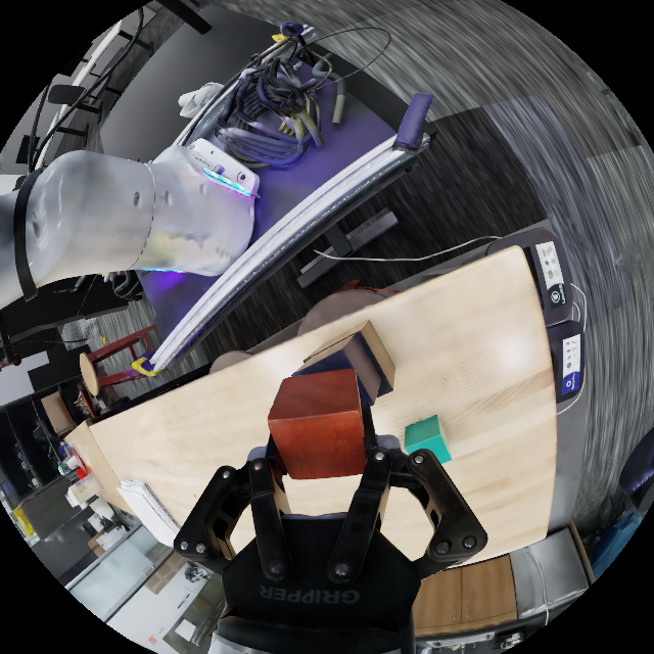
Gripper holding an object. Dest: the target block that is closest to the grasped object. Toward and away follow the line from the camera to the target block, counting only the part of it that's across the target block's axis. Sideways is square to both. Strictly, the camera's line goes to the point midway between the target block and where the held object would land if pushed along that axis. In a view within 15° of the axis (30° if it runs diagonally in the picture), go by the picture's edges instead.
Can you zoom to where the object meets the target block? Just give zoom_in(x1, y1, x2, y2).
zoom_in(250, 300, 440, 490)
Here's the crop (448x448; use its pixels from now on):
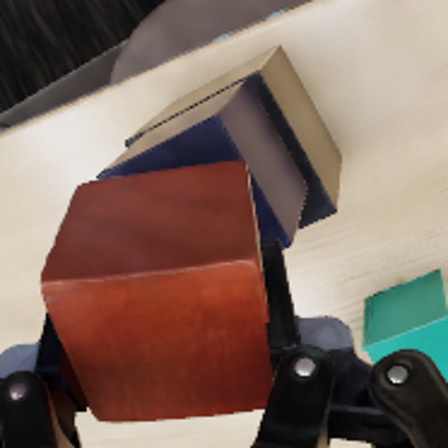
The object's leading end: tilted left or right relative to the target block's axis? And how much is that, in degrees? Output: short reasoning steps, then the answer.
Leading end at (176, 241)
30 mm back along its center line: (171, 304)
If it were straight, that would be at (142, 292)
The difference has a component of 30.1 px right
At about 3.81 px/mm, that's 30.1 / 3.81 = 7.9 mm
Its back end leans asin(7.9 / 30) = 15° that way, so its leading end points left
Final answer: 15° left
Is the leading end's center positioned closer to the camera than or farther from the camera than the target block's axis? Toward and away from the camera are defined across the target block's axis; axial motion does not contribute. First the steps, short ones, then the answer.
Leading end at (176, 241), target block at (191, 212)
Gap along the axis ≈ 14.6 mm
Pushed straight on, it lands at (190, 221)
Its miss has a component of 8.2 px farther from the camera
Scale that way ≈ 2.65 px/mm
Offset = 8.2 / 2.65 = 3.1 mm
Final answer: farther
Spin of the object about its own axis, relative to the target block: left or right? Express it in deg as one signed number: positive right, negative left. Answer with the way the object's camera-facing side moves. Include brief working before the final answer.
Across its leading end, its midline runs from (98, 251) to (258, 229)
Matched to the target block, that would run from (110, 273) to (248, 205)
So it's rolled about 21° right
Final answer: 21
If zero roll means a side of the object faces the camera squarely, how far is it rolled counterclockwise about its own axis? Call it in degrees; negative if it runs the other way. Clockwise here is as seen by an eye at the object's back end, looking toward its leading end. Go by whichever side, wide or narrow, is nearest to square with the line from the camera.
15
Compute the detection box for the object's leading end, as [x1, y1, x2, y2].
[76, 155, 268, 311]
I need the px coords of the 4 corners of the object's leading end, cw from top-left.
(76, 180), (246, 155), (268, 293), (117, 311)
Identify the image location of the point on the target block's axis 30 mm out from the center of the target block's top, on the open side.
(161, 256)
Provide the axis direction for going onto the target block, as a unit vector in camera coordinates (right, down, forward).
[0.29, -0.19, 0.94]
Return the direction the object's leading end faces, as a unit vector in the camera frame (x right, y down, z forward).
[0.04, -0.29, 0.95]
